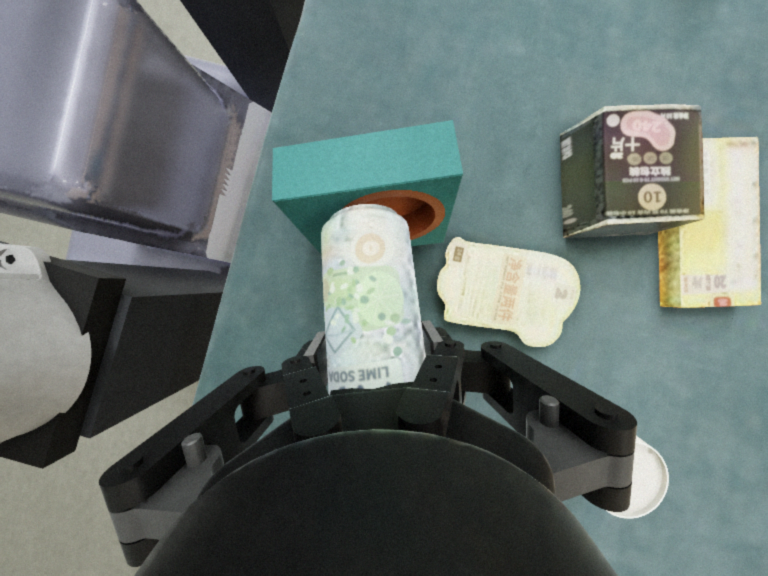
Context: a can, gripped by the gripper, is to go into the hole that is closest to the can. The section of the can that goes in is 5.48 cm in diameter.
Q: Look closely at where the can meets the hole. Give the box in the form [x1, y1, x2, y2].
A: [210, 100, 570, 460]
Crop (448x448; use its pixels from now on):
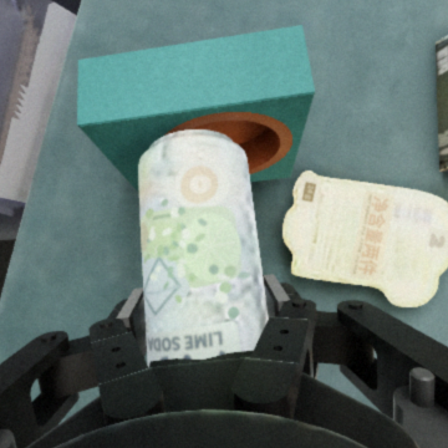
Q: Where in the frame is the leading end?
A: [192, 151]
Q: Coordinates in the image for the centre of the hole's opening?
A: [224, 152]
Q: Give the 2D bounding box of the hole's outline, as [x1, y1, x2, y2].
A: [168, 120, 280, 175]
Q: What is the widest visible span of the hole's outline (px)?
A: 112 px
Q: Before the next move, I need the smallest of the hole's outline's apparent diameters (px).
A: 54 px
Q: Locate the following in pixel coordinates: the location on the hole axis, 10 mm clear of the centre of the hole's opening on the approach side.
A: [226, 168]
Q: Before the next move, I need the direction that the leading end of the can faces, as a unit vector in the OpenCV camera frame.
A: [-0.10, -0.97, 0.24]
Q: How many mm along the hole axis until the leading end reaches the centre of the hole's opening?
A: 3.7 mm
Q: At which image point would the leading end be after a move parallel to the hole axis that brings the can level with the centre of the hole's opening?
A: [191, 145]
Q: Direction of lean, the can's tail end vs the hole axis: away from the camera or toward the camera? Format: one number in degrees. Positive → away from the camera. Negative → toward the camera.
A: 1
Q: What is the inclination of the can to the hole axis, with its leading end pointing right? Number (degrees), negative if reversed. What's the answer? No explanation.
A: -1
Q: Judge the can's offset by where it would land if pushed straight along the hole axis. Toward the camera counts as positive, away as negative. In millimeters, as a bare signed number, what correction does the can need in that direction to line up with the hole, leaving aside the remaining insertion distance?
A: -10.9
